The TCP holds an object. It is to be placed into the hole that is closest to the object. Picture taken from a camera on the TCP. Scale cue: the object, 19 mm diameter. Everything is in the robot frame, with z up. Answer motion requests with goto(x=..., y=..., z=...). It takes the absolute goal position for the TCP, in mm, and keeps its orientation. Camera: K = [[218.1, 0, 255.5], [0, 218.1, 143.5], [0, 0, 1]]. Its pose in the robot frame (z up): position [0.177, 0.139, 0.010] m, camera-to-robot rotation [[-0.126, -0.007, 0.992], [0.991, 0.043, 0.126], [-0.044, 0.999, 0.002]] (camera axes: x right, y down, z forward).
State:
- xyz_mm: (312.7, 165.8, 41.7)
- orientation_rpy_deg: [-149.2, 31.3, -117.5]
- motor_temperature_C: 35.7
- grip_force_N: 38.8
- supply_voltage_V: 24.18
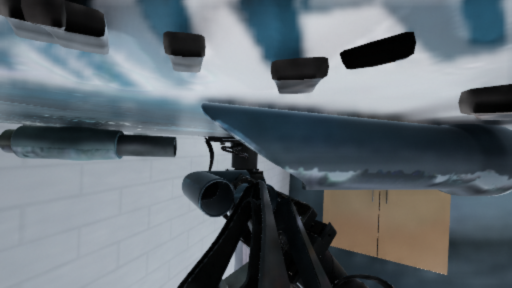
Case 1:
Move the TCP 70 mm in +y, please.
goto(x=312.7, y=235.8, z=41.7)

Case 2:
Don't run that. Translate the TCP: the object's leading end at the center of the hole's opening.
goto(x=313.6, y=146.9, z=42.7)
